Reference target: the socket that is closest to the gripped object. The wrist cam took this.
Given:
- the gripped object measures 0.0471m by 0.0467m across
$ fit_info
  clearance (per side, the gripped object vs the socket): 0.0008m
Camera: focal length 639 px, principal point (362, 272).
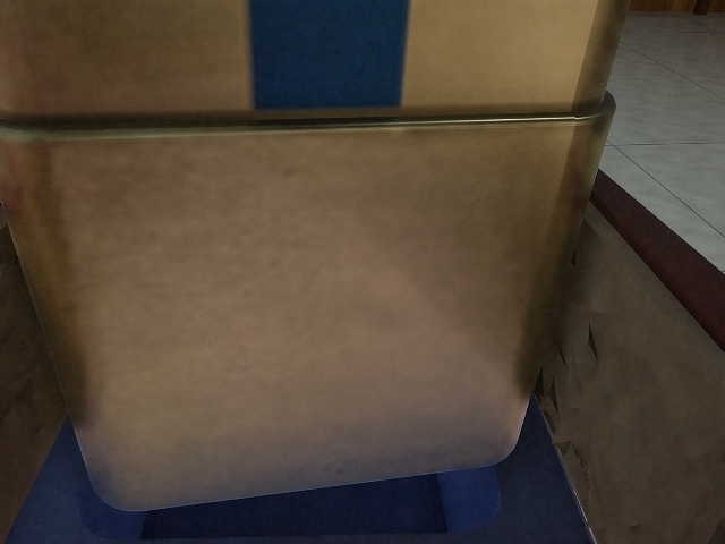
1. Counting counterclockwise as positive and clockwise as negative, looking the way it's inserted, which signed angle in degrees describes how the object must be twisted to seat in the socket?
-7.1°

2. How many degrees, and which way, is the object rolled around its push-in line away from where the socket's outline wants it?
7.1° counterclockwise.

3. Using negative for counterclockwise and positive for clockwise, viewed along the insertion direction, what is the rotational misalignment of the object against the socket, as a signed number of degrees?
-7.1°

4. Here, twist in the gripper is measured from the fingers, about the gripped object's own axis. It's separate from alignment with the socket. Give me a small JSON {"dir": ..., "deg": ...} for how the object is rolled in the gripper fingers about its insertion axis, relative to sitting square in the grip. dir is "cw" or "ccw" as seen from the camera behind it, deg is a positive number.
{"dir": "ccw", "deg": 8.1}

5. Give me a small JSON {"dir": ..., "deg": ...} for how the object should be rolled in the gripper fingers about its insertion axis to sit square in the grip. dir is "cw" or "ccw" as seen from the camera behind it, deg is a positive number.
{"dir": "cw", "deg": 8.1}
